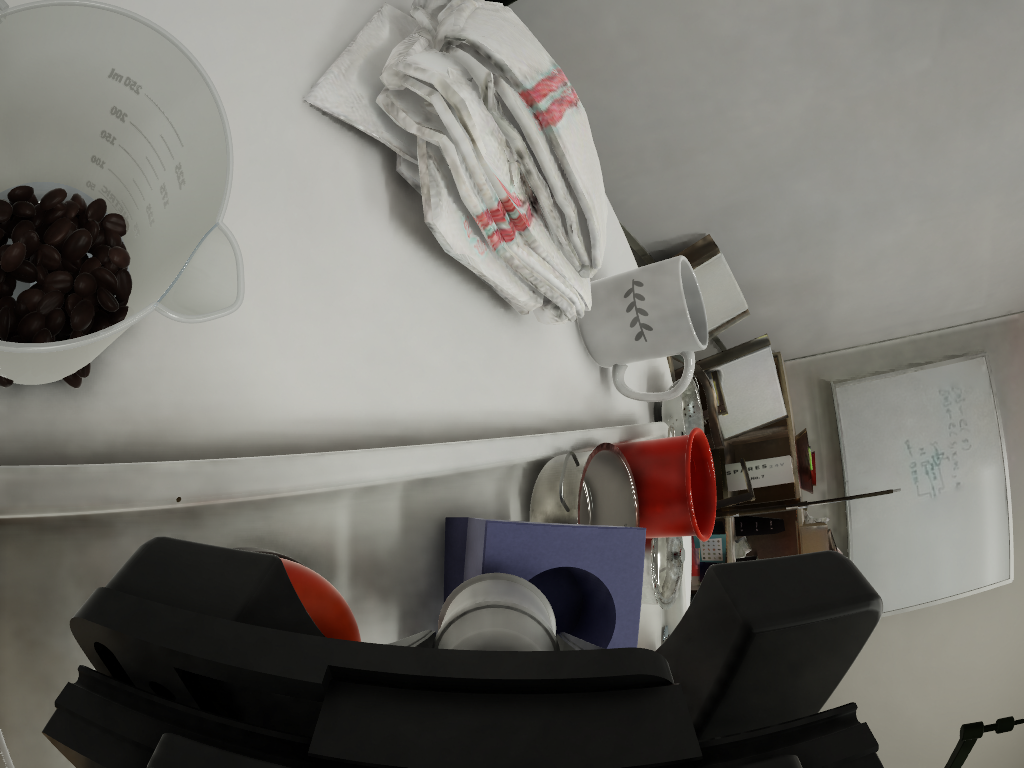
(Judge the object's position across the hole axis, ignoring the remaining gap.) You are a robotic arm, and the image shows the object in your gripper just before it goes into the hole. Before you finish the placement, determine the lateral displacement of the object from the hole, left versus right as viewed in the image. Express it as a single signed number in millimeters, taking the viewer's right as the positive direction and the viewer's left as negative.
-30.1 mm
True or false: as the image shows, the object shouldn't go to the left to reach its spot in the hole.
True
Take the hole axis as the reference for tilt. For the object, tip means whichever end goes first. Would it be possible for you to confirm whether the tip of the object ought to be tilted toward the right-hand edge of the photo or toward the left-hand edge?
It ought to be tilted toward the left-hand edge.
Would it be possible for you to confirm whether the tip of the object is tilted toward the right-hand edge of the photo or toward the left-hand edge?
It is tilted toward the right-hand edge.
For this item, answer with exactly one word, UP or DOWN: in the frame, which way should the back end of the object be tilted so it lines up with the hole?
DOWN
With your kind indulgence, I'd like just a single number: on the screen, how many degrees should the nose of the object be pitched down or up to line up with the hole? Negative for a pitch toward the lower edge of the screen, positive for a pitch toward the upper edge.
+2°
